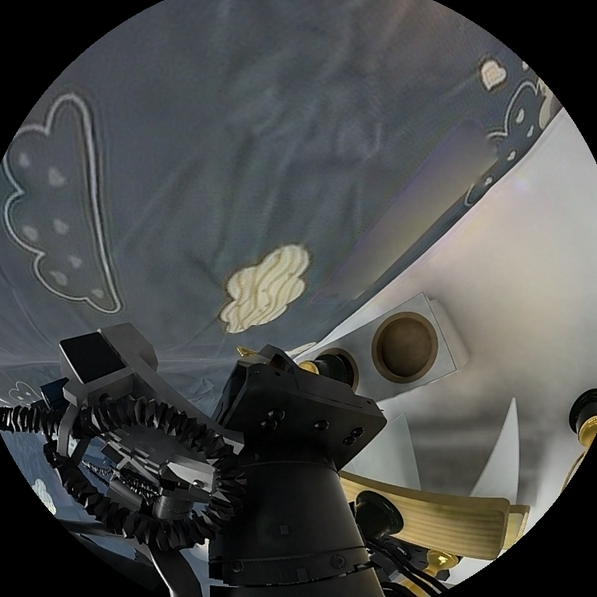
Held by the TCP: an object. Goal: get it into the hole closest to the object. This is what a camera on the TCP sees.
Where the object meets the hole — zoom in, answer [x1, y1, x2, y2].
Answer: [290, 340, 390, 440]
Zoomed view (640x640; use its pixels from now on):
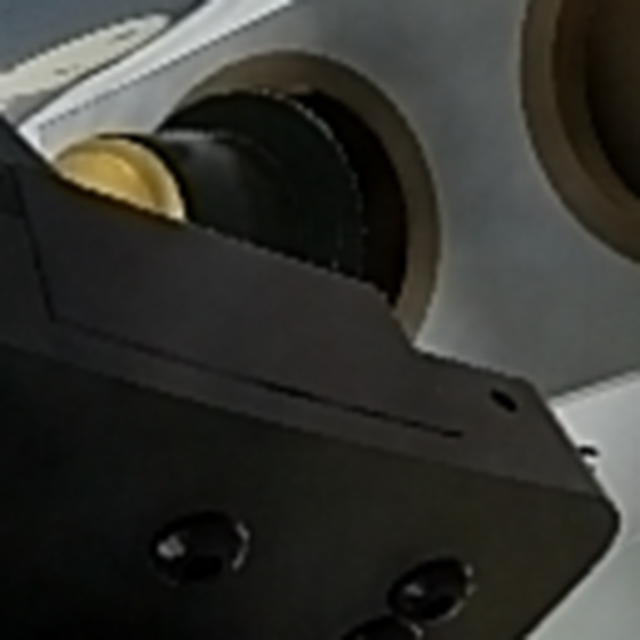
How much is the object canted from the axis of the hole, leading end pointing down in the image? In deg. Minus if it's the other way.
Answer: -2
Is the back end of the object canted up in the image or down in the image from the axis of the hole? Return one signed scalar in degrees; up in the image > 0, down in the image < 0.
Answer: -2
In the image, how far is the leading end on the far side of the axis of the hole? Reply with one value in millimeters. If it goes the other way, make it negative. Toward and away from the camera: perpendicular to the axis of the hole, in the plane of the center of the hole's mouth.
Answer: +4.2
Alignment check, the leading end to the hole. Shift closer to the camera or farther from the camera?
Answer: Closer
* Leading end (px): [234, 238]
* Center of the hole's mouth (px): [268, 243]
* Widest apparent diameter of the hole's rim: 321 px
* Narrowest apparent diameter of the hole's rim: 262 px
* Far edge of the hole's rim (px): [145, 237]
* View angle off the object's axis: 36 degrees
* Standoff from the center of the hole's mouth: 3.4 mm
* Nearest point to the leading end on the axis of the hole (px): [255, 243]
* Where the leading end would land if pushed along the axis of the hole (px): [247, 238]
